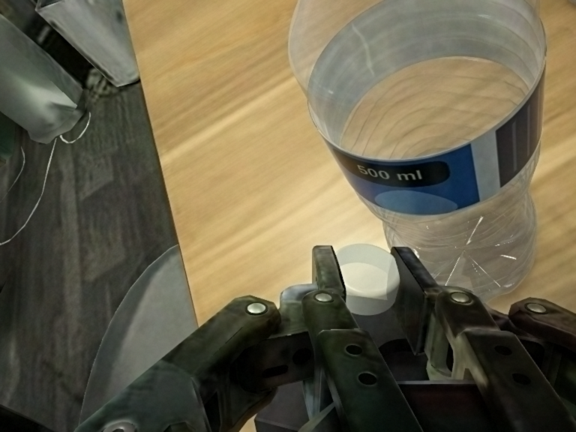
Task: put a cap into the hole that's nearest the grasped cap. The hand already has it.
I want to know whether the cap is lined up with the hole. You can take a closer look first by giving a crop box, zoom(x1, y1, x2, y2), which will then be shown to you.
zoom(270, 202, 500, 432)
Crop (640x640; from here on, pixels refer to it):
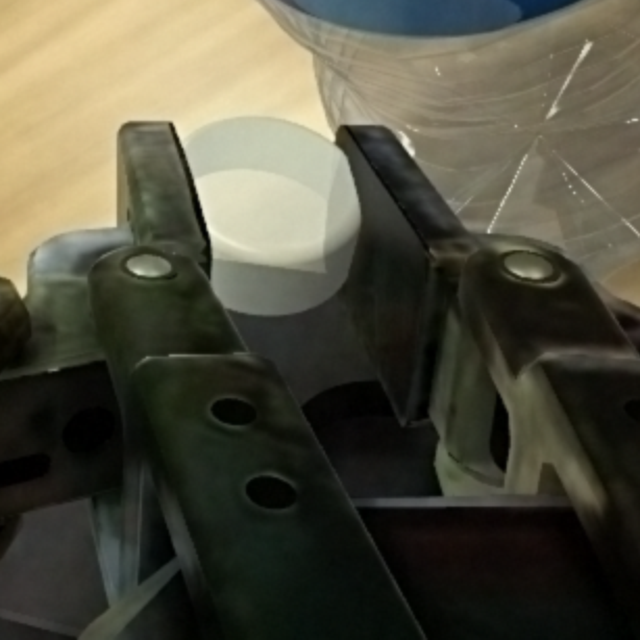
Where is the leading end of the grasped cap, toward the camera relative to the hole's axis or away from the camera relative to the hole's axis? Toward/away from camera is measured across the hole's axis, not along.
away
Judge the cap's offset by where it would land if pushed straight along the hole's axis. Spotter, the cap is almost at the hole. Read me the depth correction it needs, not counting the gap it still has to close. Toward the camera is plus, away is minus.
+1.7 mm
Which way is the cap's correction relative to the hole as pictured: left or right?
Right
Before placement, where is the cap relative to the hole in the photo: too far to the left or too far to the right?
It's too far to the left.
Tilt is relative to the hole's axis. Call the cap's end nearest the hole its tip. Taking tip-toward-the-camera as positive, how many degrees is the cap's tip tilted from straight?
-12 degrees
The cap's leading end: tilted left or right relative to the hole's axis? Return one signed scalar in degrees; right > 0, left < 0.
-10
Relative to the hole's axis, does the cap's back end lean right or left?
right
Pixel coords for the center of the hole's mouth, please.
[382, 445]
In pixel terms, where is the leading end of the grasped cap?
[255, 238]
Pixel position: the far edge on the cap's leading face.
[260, 170]
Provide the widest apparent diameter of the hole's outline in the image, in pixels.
196 px
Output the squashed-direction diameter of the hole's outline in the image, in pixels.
137 px
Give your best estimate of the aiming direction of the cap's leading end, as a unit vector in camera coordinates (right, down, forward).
[-0.02, 0.77, 0.64]
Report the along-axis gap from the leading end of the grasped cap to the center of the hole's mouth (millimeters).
33.9 mm
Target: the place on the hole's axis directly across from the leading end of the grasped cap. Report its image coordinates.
[381, 246]
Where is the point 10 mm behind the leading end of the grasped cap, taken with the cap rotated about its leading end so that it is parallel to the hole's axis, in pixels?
[251, 174]
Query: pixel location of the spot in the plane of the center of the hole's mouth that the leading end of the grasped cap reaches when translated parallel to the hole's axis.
[266, 432]
